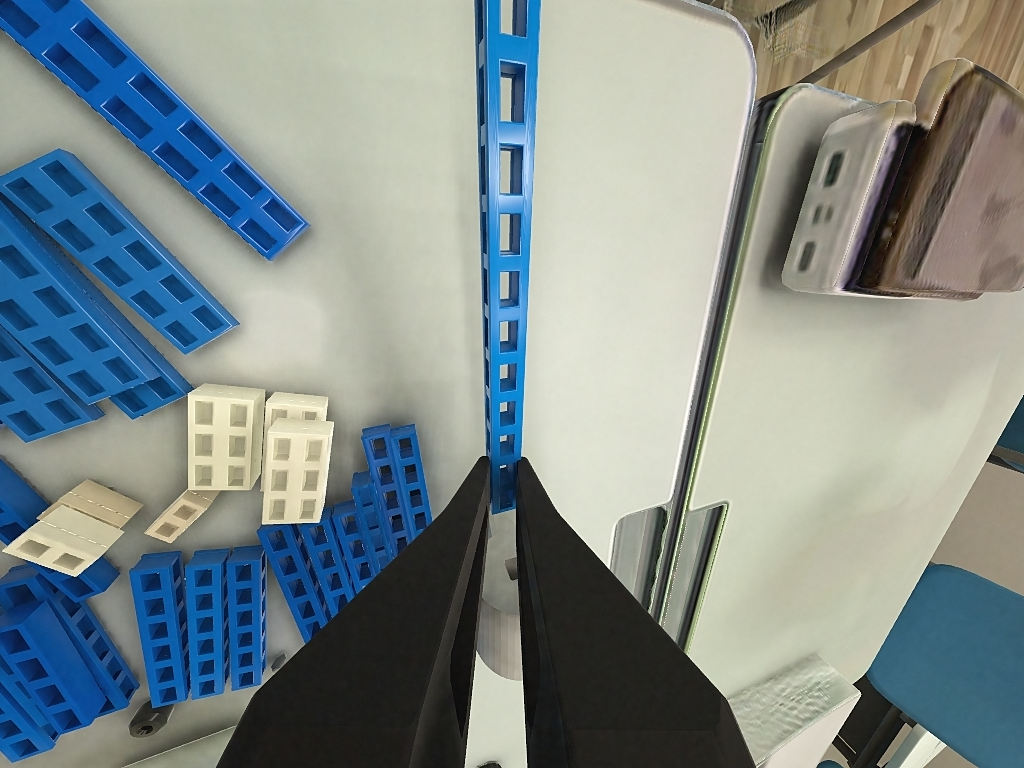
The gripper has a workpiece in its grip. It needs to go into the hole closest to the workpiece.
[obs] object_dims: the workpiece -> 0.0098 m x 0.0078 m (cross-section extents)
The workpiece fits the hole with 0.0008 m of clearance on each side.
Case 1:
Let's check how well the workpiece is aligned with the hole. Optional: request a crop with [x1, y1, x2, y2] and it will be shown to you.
[400, 390, 650, 640]
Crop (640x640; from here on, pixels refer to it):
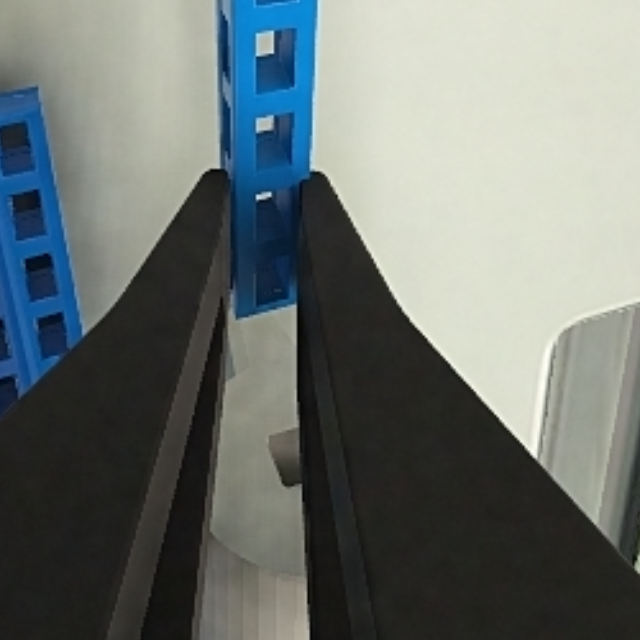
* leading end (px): (263, 289)
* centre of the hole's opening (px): (309, 451)
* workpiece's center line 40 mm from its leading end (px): (265, 48)
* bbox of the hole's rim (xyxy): [264, 417, 356, 489]
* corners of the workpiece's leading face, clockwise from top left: (221, 277), (287, 260), (306, 303), (236, 321)
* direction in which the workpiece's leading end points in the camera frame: [-0.02, 0.87, 0.49]
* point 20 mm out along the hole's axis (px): (312, 345)
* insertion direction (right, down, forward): [-0.01, 0.94, 0.33]
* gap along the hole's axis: 29.7 mm
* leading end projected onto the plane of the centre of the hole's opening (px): (262, 452)
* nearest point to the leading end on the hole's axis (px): (314, 289)
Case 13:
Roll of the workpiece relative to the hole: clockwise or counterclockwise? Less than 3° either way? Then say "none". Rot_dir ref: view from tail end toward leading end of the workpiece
none
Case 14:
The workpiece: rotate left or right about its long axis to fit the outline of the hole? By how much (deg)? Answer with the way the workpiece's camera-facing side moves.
right, 1°
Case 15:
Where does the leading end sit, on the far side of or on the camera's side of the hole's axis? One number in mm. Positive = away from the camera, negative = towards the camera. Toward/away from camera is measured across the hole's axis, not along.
-0.3
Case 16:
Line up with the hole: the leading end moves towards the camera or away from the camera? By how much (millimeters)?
away, 0.3 mm
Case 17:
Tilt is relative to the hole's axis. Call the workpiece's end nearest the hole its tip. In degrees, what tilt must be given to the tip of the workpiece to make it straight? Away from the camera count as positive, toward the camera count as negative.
-10°
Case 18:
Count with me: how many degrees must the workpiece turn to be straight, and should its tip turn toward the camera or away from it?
10 degrees, toward the camera.
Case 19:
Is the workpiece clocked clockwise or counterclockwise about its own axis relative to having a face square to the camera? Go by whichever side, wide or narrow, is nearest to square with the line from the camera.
counterclockwise
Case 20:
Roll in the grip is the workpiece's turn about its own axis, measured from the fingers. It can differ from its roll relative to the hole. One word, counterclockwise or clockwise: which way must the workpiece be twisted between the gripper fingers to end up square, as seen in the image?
clockwise
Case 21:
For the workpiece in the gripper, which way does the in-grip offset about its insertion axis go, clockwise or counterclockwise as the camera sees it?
counterclockwise
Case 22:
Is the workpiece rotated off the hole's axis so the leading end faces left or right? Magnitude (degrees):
0°
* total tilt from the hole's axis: 10°
